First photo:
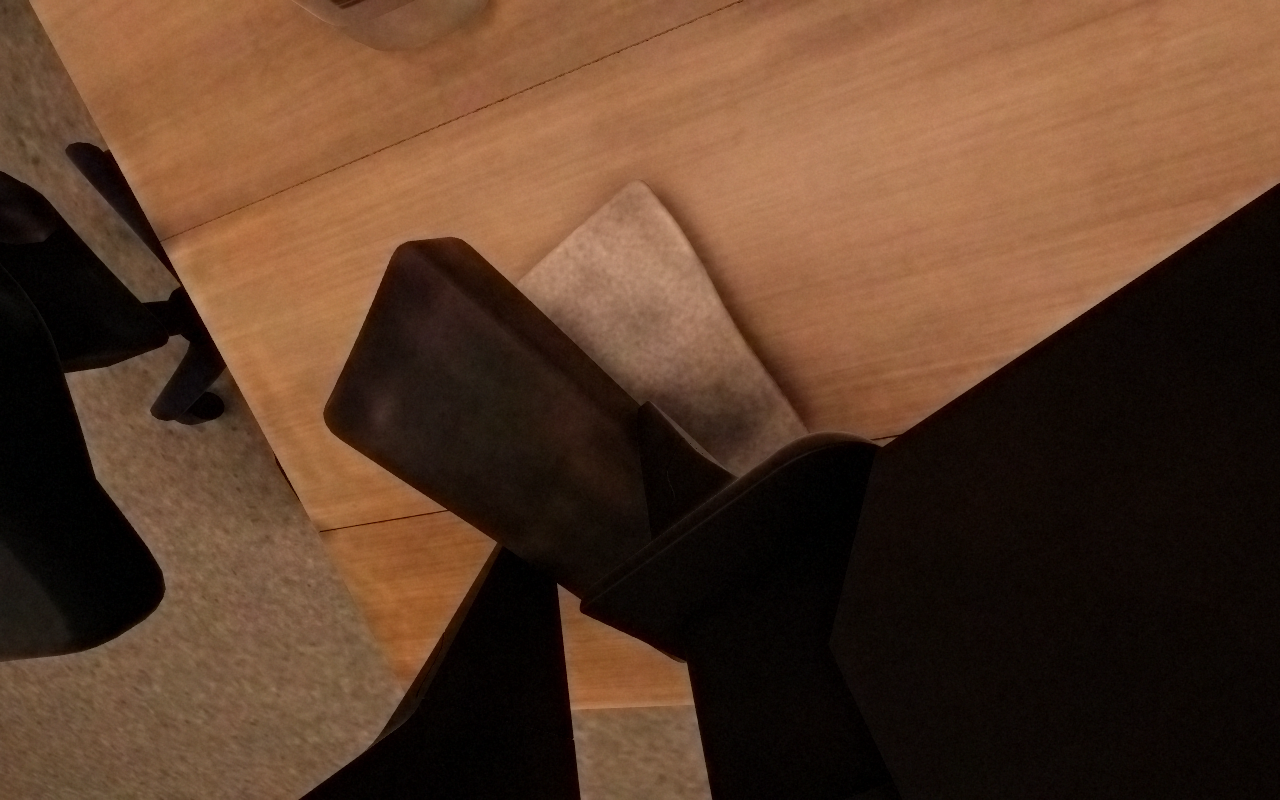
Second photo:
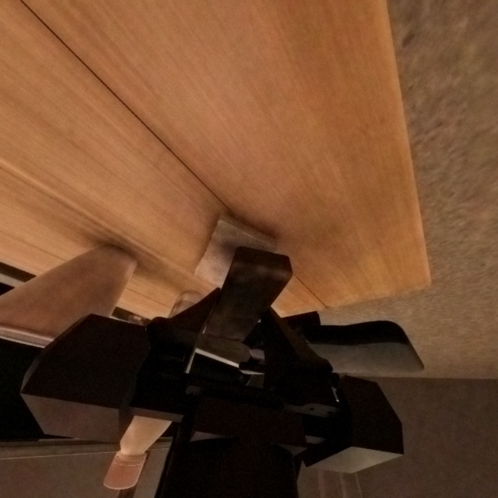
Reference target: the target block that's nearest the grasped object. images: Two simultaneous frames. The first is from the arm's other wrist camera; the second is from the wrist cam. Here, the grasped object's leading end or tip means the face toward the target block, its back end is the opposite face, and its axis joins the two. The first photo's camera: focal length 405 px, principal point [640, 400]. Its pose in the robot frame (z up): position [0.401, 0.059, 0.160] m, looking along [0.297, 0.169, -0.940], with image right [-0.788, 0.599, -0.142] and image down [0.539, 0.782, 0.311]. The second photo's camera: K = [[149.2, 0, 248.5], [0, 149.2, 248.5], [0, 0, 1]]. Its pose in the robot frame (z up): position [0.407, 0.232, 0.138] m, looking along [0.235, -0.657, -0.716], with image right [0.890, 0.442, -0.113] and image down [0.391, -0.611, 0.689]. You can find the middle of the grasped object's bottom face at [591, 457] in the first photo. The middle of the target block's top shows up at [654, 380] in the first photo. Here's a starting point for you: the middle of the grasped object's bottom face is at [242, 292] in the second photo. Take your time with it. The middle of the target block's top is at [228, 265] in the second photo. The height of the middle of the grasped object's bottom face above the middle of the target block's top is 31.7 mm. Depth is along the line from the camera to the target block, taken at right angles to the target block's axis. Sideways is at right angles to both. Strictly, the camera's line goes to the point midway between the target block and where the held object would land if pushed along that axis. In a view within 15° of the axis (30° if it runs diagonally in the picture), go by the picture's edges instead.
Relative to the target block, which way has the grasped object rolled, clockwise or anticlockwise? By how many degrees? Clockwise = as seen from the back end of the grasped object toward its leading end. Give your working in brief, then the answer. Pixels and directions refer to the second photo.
Across its leading end, its midline runs from [221, 285] to [262, 298]
Matched to the target block, that would run from [222, 283] to [261, 299]
So it's rolled about 8° anticlockwise
=> Anticlockwise, 8°
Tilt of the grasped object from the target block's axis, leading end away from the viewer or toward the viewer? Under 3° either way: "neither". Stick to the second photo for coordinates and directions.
Away
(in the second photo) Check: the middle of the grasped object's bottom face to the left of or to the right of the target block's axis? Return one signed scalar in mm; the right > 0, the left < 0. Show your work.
Leading end at [242, 292], target block at [228, 265]
Gap along the axis ≈ 31.7 mm
Pushed straight on, it lands at [246, 270]
Its miss has a component of 17.9 px to the right
Scale that way ≈ 0.77 px/mm
Offset = 17.9 / 0.77 = 23.2 mm
=> 23.2
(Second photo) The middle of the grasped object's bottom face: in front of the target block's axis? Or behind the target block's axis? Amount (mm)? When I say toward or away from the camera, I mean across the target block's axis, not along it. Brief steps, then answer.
The second photo: leading end at [242, 292], target block at [228, 265]
The first photo: leading end at [591, 457], target block at [654, 380]
Let g be the gap along the axis, d the offset away from the second photo's camera, and s the offset to the right in the second photo
s ≈ 23.1 mm
In the second photo it looks 25.6 mm out along the axis: 0.79 g + 0.61 d - 0.05 s = 25.6
In the first photo it looks -9.3 mm across the axis (right is positive): -0.96 d - 0.28 s = -9.3
Solving: g = 31.6 mm, d = 2.9 mm
=> Behind, 2.9 mm
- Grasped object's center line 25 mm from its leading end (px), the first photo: [580, 512]
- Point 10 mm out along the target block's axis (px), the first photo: [651, 387]
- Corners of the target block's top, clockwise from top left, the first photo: [485, 304], [642, 172], [824, 455], [663, 536]
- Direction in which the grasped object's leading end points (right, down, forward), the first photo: [-0.01, -0.43, 0.90]
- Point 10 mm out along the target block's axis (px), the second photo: [227, 271]
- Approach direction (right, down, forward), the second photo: [0.11, -0.69, 0.72]
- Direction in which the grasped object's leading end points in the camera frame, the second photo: [0.06, -0.54, 0.84]
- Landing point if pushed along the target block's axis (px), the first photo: [612, 420]
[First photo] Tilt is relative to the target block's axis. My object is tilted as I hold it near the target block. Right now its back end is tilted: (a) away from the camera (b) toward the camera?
a
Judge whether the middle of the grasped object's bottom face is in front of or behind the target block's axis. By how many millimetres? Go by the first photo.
Behind, 22.1 mm
